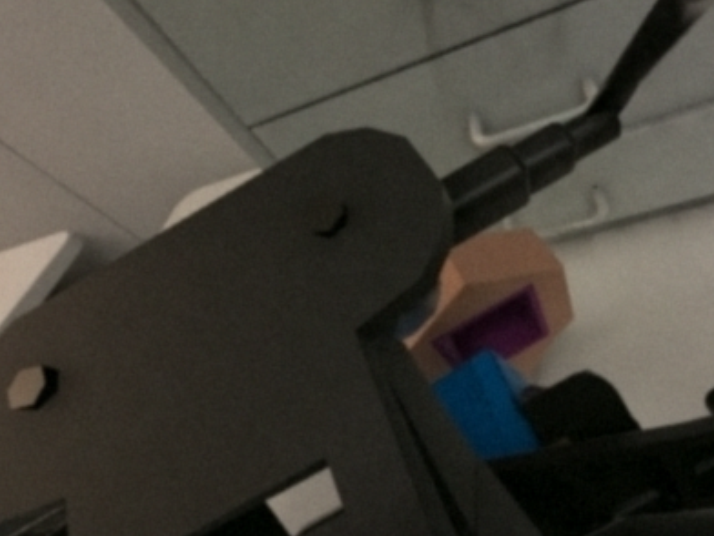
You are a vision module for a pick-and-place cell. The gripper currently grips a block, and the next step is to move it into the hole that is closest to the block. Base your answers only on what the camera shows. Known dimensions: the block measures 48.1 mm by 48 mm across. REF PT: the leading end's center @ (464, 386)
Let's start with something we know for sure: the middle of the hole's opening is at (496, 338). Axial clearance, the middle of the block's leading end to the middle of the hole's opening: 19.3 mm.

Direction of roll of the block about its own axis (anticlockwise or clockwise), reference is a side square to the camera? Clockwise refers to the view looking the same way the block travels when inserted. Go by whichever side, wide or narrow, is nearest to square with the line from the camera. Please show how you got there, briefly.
Across its leading end, its midline runs from (423, 412) to (506, 360)
Square to the camera, that would run from (418, 409) to (509, 365)
So it's rolled about 17° anticlockwise
Answer: anticlockwise
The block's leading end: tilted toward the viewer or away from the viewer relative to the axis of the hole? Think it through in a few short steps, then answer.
If it were straight, the block would be seen about 64° from end-on
It's seen about 69° from end-on
Its rear end leans 69 - 64 = 5° away from the viewer, so its leading end points toward the viewer
Answer: toward
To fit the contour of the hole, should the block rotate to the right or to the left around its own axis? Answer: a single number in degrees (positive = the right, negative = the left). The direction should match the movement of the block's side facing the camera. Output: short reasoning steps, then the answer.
Across its leading end, its midline runs from (423, 412) to (506, 360)
Matched to the hole, that would run from (420, 411) to (508, 362)
So it's rolled about 8° to the left
Answer: +8
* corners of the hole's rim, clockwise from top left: (439, 341), (527, 290), (543, 335), (470, 377)
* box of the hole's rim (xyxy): [439, 290, 543, 377]
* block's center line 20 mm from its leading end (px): (481, 425)
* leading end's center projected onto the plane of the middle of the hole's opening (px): (450, 355)
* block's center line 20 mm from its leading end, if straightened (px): (481, 424)
